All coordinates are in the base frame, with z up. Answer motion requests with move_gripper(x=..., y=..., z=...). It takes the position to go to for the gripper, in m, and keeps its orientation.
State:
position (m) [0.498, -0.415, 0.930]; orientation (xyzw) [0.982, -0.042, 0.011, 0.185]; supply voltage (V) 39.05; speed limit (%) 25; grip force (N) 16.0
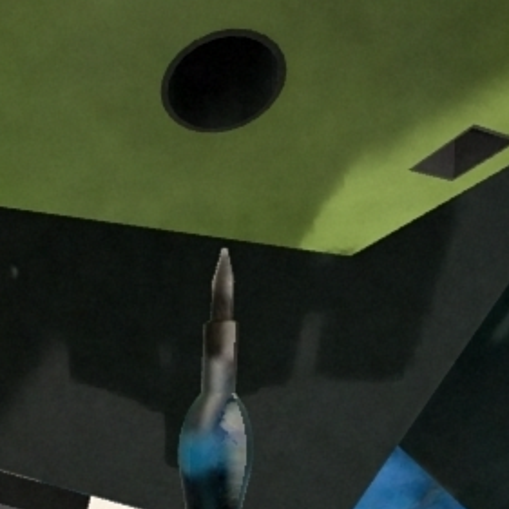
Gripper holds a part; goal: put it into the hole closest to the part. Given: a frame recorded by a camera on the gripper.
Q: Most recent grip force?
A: 16.0 N
